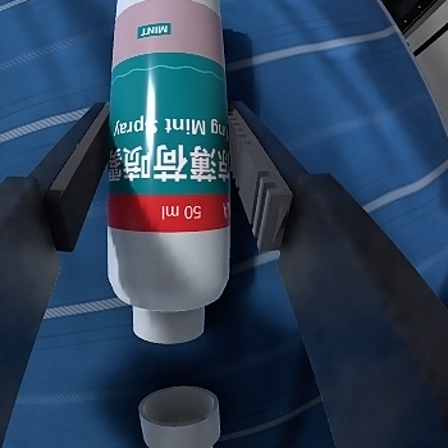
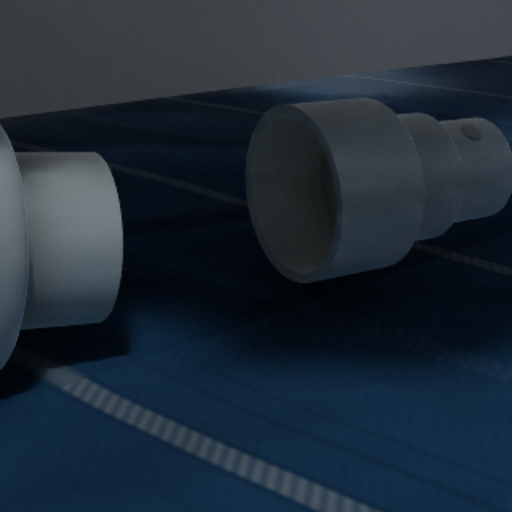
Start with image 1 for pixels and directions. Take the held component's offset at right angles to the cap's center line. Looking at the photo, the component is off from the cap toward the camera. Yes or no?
No

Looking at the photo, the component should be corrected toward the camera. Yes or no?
Yes

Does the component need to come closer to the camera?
Yes.

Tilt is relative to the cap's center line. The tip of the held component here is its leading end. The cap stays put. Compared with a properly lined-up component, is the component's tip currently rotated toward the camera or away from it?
The tip is rotated 5° away from the camera.

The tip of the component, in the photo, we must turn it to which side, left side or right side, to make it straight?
right

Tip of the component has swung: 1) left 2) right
1

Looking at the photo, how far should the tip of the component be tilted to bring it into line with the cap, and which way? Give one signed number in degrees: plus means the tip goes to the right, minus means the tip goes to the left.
6°
